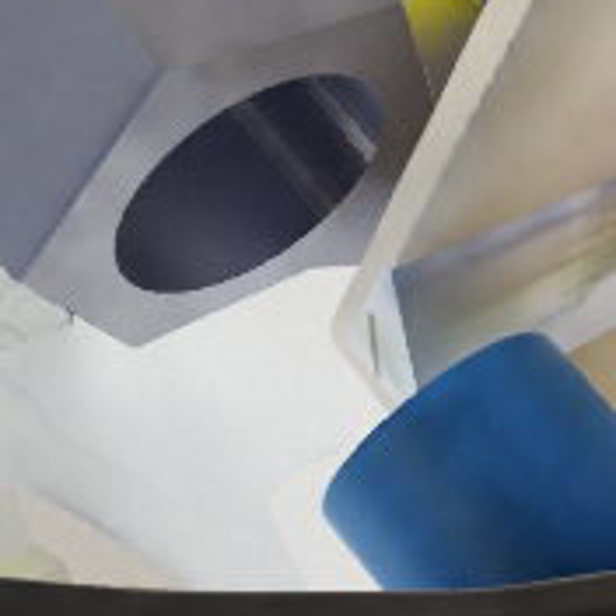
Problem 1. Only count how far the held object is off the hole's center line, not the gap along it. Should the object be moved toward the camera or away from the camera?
away from the camera
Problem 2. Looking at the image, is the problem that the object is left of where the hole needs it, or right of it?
It's left of it.
